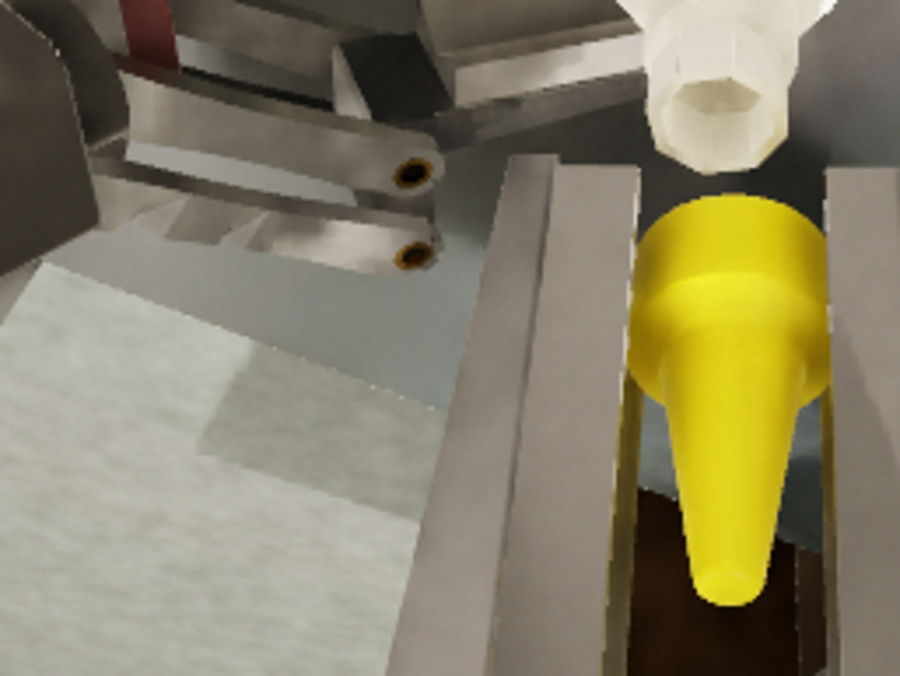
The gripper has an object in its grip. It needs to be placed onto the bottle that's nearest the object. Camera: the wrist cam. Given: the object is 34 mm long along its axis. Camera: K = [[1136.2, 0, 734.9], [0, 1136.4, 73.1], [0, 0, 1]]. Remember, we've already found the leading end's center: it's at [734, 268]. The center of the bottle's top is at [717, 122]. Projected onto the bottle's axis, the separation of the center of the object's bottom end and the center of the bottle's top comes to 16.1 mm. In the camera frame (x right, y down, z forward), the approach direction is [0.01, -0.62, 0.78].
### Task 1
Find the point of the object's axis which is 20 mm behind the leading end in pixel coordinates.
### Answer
[731, 435]
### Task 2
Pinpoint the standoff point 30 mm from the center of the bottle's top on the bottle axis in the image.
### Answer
[708, 349]
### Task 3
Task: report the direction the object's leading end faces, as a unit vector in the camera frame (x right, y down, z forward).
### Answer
[0.01, -0.56, 0.83]
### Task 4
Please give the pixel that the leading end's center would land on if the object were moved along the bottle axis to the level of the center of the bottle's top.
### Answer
[736, 156]
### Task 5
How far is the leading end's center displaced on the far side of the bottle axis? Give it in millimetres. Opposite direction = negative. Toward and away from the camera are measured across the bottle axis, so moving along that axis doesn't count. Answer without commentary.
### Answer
+5.0
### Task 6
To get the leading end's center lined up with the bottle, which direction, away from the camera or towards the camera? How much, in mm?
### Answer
5.0 mm towards
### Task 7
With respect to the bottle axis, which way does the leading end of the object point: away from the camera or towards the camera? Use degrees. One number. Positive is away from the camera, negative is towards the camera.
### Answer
+4.3
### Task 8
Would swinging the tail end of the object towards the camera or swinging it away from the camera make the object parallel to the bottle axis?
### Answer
away
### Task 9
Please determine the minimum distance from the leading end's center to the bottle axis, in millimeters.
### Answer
5.4
